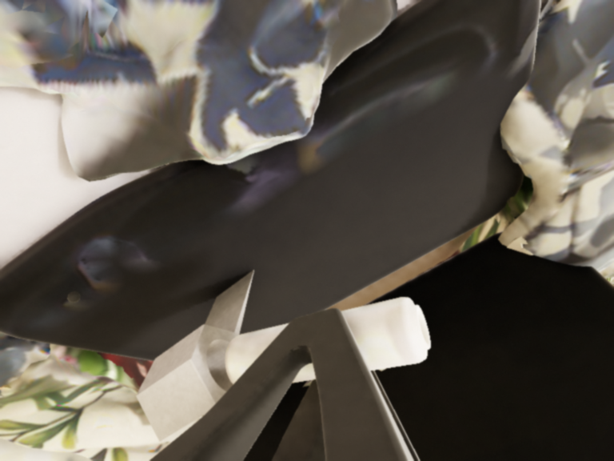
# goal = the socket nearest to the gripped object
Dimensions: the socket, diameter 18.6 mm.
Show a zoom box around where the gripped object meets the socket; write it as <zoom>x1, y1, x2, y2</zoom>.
<zoom>130, 101, 490, 461</zoom>
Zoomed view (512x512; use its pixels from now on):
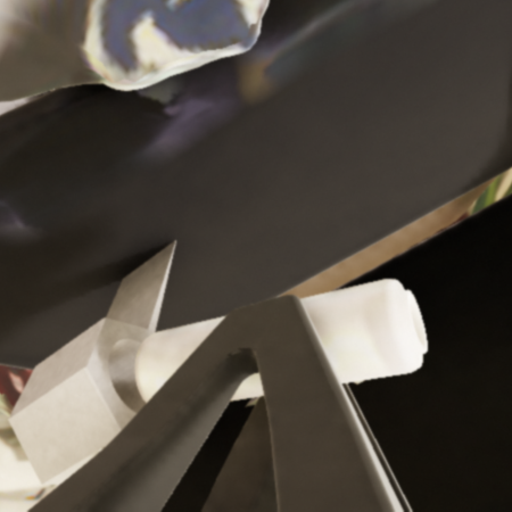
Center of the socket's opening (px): (139, 375)
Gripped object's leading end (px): (152, 372)
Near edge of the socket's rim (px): (115, 391)
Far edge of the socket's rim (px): (159, 362)
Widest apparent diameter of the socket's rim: 82 px
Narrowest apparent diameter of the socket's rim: 52 px
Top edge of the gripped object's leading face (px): (143, 339)
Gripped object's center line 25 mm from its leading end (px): (252, 353)
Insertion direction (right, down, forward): [-0.77, 0.57, 0.29]
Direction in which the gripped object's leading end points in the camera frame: [-0.87, 0.30, 0.39]
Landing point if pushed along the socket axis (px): (128, 387)
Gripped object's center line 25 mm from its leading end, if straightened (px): (240, 315)
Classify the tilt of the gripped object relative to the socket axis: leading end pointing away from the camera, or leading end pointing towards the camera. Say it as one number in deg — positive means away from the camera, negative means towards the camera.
4
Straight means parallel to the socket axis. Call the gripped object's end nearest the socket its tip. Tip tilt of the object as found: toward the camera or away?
As found, the tip is tilted 4° away from the camera.
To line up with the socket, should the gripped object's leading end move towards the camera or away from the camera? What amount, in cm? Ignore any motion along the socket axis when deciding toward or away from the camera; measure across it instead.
0.53 cm away
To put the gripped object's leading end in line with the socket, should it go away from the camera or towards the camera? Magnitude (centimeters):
0.53 cm away
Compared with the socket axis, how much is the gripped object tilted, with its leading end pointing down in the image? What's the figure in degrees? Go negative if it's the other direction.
-17
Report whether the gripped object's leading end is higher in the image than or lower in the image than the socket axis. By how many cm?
0.09 cm lower
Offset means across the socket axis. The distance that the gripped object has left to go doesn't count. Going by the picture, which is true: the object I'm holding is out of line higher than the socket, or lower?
lower
